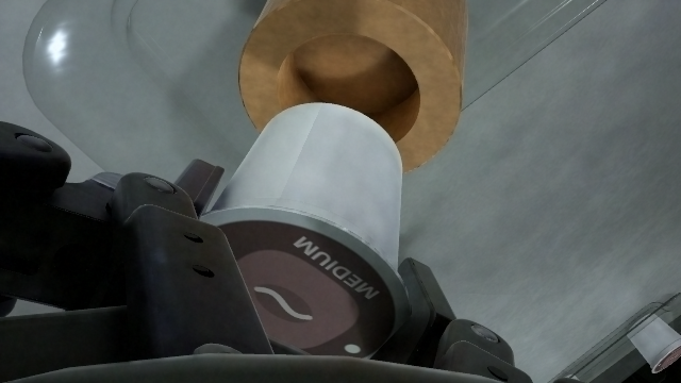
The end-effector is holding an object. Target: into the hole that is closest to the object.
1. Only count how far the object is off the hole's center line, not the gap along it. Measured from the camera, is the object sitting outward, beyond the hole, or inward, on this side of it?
Inward
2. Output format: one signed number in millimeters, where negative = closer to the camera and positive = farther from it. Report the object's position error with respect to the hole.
-4
